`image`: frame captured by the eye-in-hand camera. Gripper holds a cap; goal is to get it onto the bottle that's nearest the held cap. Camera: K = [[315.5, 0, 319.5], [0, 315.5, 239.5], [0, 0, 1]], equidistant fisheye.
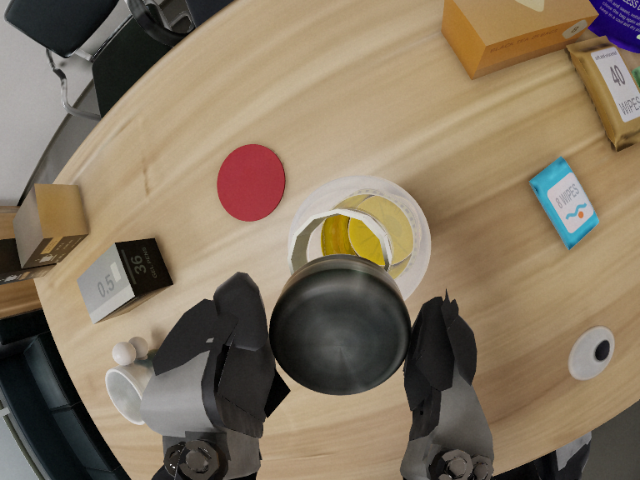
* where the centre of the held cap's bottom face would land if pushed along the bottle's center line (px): (344, 309)
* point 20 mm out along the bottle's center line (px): (319, 272)
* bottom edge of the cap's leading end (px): (339, 365)
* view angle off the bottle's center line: 16 degrees
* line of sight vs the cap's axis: 26 degrees
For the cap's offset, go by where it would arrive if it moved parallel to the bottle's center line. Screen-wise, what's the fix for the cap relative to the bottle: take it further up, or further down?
Take it further up on the screen.
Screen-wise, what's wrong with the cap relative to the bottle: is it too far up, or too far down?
It's too far down on the screen.
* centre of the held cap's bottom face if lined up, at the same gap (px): (332, 264)
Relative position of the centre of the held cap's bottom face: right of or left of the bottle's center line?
right
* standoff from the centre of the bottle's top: 5.7 mm
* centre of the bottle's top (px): (336, 262)
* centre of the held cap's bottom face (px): (340, 314)
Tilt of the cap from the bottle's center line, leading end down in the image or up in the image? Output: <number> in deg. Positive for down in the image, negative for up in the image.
-8
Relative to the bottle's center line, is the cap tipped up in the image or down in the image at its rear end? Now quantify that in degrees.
8 degrees down
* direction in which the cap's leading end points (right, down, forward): [0.07, -0.22, 0.97]
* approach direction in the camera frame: [0.28, -0.08, 0.96]
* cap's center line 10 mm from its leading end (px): (340, 328)
